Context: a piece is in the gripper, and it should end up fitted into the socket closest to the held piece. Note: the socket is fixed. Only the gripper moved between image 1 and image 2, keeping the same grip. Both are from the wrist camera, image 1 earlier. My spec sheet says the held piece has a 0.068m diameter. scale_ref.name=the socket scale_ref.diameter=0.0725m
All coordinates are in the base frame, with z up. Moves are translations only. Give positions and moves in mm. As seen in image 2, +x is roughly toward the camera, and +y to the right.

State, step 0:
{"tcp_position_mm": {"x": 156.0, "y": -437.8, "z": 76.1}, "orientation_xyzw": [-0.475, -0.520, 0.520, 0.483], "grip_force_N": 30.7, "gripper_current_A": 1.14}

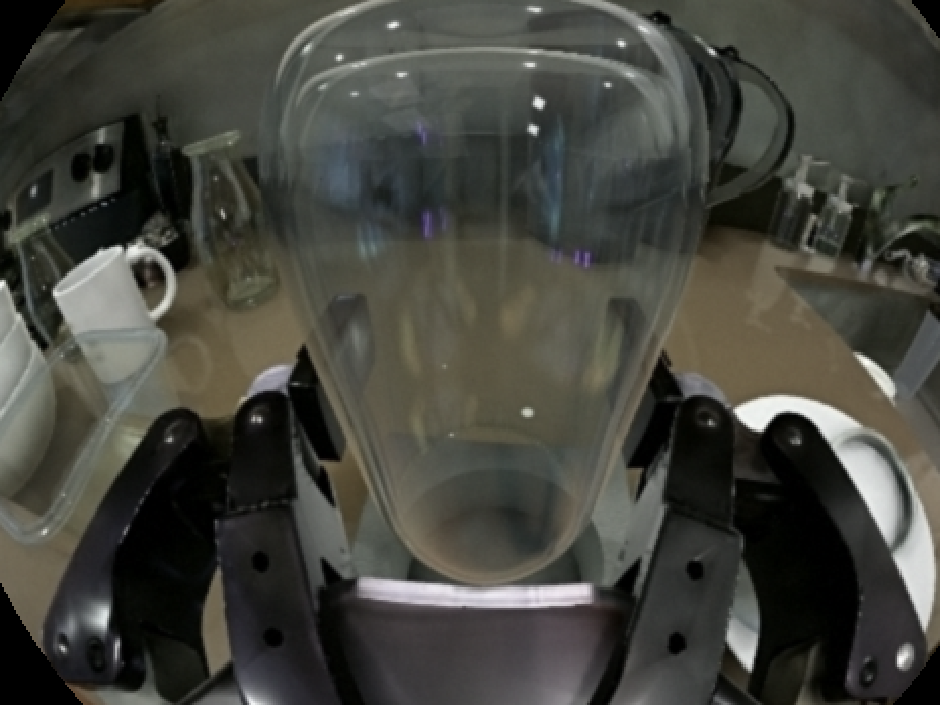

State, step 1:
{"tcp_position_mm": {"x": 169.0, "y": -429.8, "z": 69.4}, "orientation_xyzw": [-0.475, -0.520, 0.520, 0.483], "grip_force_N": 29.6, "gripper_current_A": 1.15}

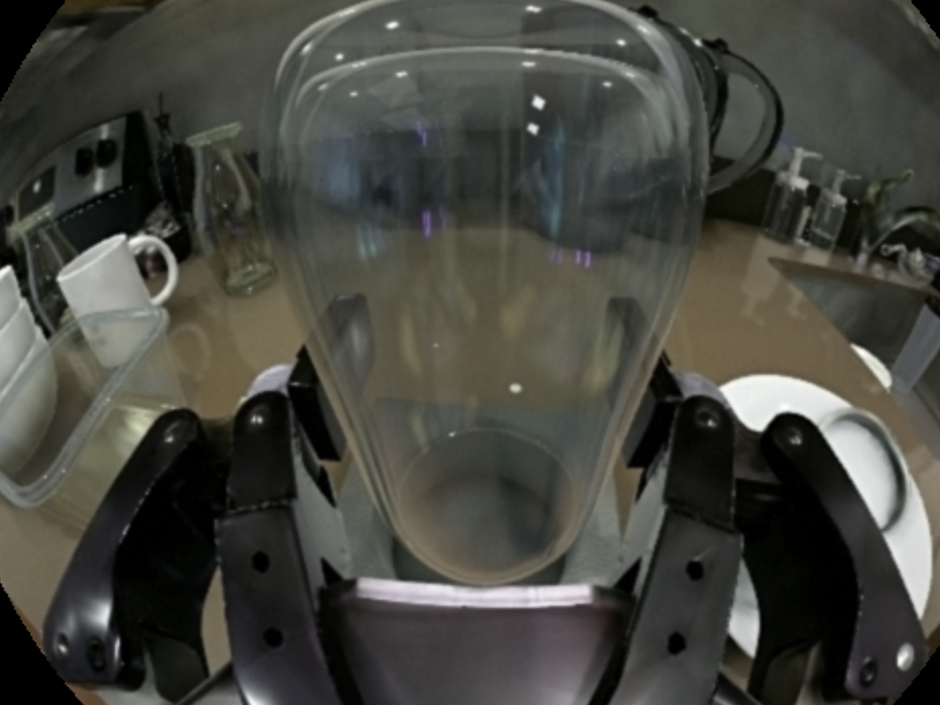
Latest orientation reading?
[-0.475, -0.520, 0.520, 0.483]
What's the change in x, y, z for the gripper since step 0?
{"x": 13.0, "y": 8.0, "z": -6.7}
